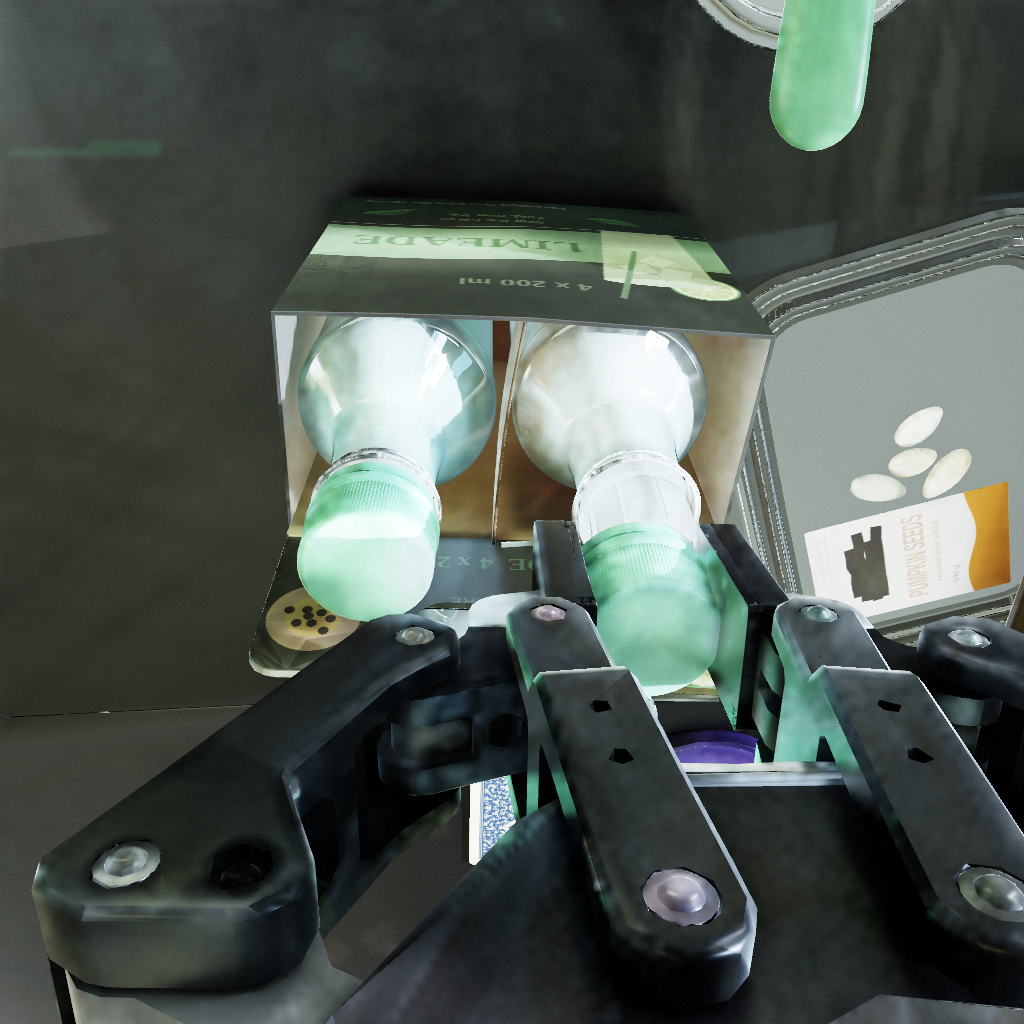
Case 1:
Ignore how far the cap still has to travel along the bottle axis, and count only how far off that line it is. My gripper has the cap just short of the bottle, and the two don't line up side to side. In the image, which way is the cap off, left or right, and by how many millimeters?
Left, 3.5 mm

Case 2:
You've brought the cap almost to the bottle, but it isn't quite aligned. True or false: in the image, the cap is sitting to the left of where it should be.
True

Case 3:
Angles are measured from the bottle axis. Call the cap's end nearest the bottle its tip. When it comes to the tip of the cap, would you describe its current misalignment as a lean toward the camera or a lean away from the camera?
Away

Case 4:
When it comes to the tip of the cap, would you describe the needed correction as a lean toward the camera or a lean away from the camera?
Toward

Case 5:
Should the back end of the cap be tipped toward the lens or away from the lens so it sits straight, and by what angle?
Away from the lens, 2°
